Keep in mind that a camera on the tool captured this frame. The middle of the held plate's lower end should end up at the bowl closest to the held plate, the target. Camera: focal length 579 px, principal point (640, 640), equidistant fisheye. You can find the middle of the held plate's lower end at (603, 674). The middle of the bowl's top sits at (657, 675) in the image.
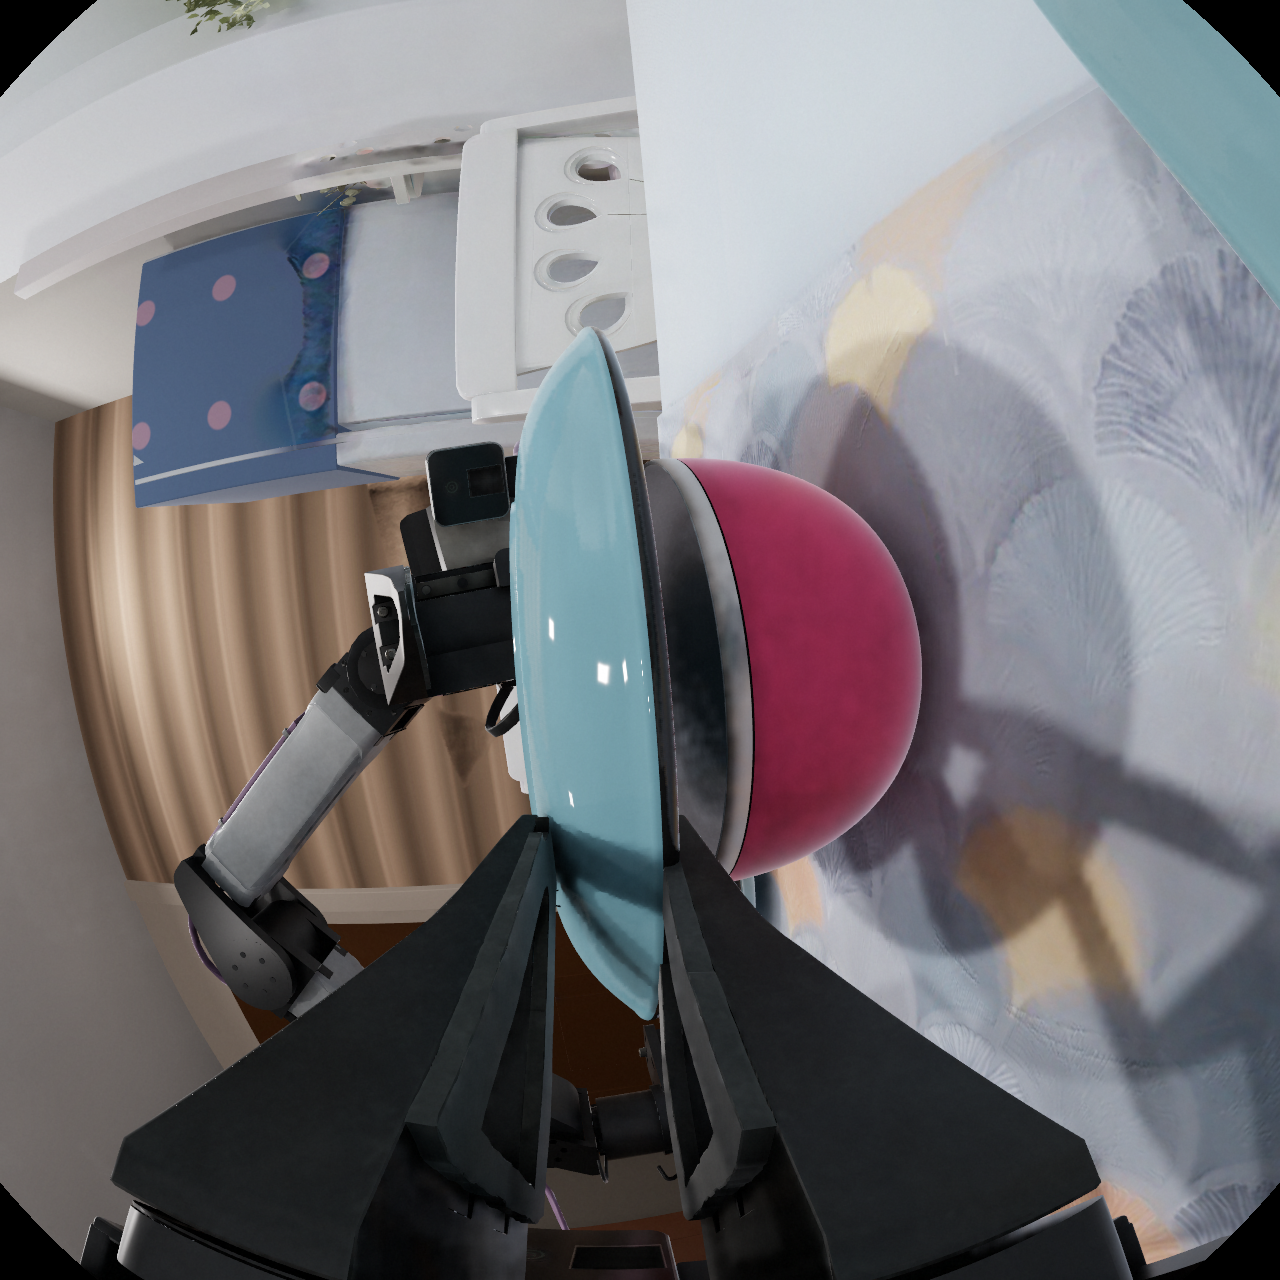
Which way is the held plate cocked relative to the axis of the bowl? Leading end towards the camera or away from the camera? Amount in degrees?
Towards, 1°

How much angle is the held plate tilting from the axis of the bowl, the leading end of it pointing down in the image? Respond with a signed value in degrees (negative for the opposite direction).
1

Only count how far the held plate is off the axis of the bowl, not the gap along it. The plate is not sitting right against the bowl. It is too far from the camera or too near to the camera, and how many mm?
Too near to the camera, by 5.6 mm.

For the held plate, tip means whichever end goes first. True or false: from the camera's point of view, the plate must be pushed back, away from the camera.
True

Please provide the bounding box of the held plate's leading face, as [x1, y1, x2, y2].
[575, 327, 682, 1017]

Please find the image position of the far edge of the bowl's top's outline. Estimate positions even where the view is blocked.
(626, 677)

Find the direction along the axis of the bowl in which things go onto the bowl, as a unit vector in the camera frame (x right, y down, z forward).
[0.98, -0.09, 0.18]

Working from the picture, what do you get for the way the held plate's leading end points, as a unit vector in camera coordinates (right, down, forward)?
[0.98, -0.08, 0.16]

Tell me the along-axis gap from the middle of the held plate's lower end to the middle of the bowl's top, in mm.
16.4 mm

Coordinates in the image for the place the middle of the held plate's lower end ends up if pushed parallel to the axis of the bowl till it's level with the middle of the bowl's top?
(661, 668)

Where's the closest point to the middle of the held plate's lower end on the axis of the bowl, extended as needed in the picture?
(601, 680)

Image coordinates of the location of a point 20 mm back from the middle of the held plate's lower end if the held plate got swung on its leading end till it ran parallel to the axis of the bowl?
(530, 681)
